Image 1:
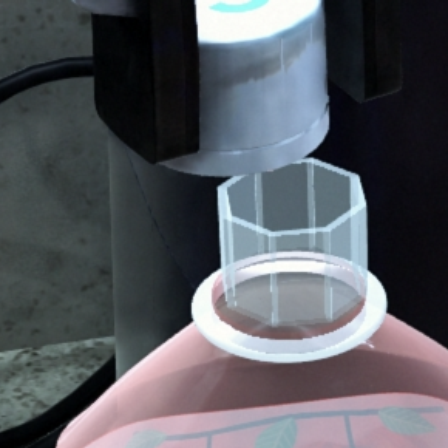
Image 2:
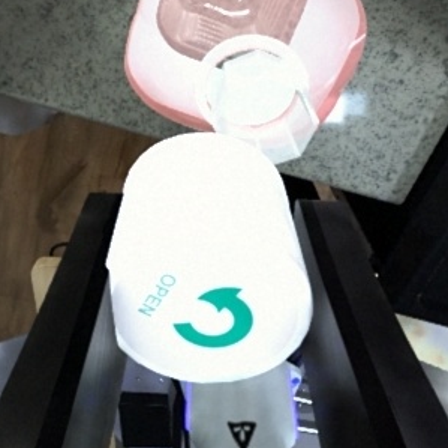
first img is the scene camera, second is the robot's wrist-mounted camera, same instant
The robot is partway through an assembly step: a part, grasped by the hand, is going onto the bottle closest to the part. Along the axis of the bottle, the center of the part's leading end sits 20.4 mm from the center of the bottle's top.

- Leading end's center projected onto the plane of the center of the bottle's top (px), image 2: (205, 146)
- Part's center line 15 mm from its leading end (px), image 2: (202, 265)
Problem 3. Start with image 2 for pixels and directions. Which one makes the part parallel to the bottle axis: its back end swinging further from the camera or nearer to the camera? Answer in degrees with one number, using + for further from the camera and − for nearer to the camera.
0
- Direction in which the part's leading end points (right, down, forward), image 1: [0.04, 0.82, 0.57]
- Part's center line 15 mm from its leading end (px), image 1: (227, 42)
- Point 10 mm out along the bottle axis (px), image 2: (271, 144)
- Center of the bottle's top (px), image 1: (292, 196)
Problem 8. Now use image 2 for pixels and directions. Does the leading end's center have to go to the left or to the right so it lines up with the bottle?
Right
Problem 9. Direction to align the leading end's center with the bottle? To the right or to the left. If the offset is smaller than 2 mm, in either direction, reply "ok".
Right
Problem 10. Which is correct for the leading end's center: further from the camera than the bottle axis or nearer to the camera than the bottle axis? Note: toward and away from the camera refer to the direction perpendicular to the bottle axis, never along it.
Further
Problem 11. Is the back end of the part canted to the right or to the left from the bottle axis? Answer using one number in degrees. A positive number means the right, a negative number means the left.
0
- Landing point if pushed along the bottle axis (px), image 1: (235, 238)
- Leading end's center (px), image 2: (203, 201)
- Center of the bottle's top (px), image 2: (265, 122)
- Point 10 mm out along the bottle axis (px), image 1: (290, 143)
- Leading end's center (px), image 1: (230, 127)
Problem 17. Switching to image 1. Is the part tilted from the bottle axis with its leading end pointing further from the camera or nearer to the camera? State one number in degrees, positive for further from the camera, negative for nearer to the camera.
0
